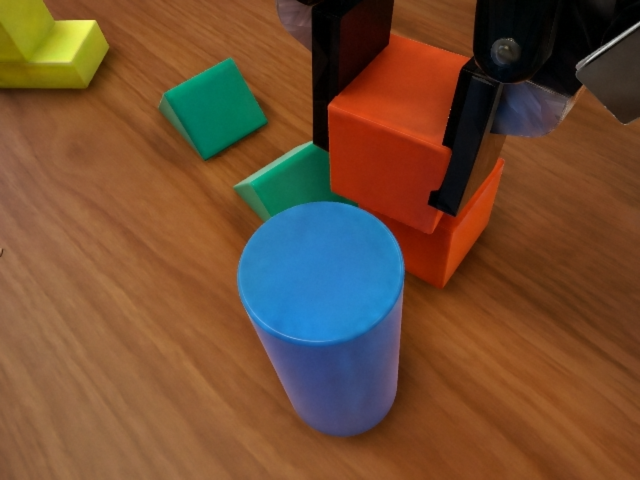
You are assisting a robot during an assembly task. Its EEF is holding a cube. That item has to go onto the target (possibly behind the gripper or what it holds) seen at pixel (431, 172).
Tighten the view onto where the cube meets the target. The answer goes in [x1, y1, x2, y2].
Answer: [210, 0, 560, 350]
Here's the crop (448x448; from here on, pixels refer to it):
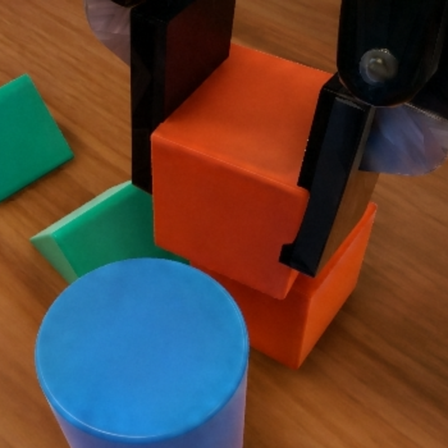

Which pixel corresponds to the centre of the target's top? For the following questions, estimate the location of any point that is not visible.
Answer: (283,220)

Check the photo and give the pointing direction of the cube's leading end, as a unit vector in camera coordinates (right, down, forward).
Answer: [0.04, 0.55, 0.84]

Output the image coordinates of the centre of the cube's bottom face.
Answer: (248,223)

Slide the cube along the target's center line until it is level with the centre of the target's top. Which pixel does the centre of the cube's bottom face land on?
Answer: (248,230)

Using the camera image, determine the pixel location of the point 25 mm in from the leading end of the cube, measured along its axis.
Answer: (261,130)

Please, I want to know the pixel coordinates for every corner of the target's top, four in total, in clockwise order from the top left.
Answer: (260,152), (380,203), (310,300), (185,237)

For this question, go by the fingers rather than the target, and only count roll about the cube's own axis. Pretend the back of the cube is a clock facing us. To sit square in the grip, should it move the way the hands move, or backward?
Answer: It should move the way the hands move, 5°.

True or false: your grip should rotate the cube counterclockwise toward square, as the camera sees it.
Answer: False

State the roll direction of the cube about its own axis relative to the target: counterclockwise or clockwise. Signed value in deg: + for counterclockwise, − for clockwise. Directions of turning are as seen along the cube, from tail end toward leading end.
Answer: 6

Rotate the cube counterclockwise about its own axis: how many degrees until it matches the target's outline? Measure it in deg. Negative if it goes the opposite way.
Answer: -6

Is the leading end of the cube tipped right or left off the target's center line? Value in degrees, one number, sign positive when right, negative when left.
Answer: -4

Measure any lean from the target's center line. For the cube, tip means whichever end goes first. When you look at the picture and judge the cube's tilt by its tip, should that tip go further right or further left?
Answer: The tip should go further right.

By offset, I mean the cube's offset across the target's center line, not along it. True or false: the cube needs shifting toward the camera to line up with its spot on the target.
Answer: False

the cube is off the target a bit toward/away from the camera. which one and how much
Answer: toward, 3 mm
